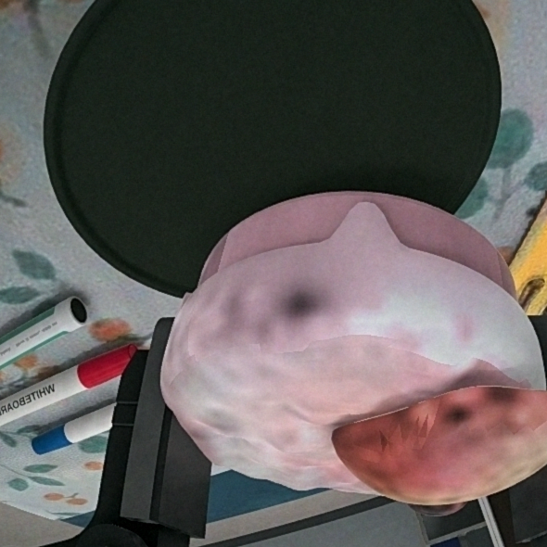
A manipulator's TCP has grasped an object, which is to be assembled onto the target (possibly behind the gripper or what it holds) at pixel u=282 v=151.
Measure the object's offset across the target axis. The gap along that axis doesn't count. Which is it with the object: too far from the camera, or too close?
Too far from the camera, 29 mm.
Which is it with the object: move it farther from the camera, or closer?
Move it closer to the camera, 29 mm.
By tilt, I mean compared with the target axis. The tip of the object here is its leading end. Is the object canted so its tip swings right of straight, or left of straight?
Right
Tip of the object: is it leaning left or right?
Right.
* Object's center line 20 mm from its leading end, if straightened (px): [386, 394]
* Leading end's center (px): [357, 307]
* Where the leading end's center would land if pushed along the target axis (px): [337, 247]
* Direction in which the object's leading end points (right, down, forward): [0.05, -0.86, 0.51]
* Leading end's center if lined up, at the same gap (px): [299, 211]
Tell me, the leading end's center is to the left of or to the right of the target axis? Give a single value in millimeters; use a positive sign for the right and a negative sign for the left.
4
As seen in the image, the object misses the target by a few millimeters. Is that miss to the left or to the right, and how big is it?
To the right, 4 mm
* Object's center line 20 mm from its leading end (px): [352, 398]
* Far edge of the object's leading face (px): [376, 380]
